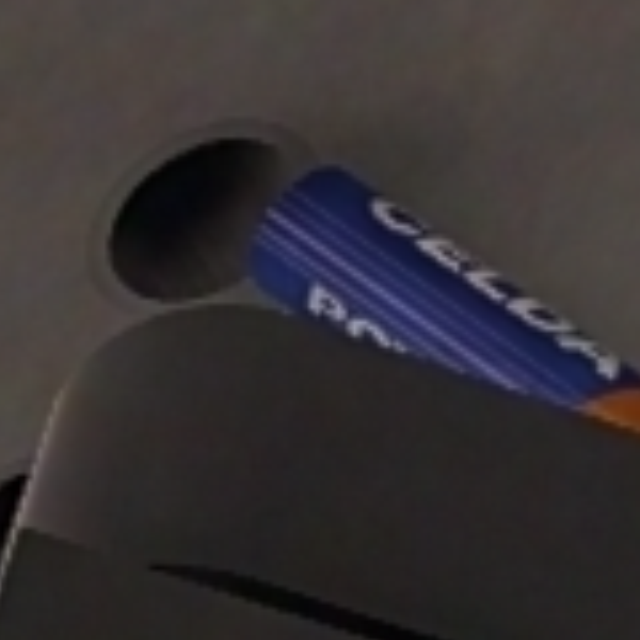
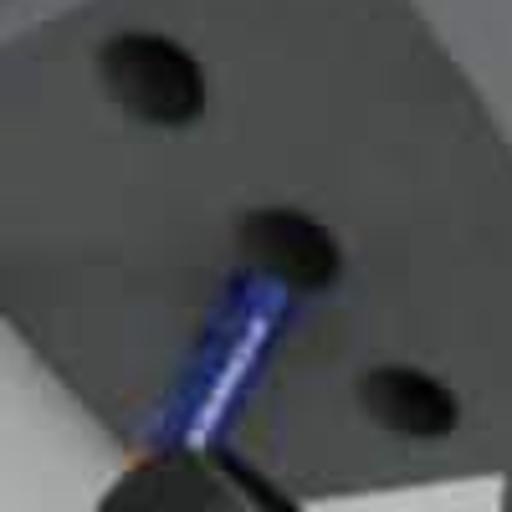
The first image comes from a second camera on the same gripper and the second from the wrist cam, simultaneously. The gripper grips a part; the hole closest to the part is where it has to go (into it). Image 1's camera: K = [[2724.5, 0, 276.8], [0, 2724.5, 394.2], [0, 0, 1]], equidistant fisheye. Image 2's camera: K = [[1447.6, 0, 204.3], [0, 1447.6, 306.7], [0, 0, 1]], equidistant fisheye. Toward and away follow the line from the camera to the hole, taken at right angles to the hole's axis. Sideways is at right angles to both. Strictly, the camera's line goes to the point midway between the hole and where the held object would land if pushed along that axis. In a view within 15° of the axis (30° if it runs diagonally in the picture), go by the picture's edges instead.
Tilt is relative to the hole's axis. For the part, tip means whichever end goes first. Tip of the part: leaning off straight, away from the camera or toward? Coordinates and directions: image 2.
Toward
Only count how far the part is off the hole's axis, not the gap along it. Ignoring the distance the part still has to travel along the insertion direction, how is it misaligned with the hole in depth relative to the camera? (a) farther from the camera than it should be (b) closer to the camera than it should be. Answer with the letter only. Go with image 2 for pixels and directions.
a
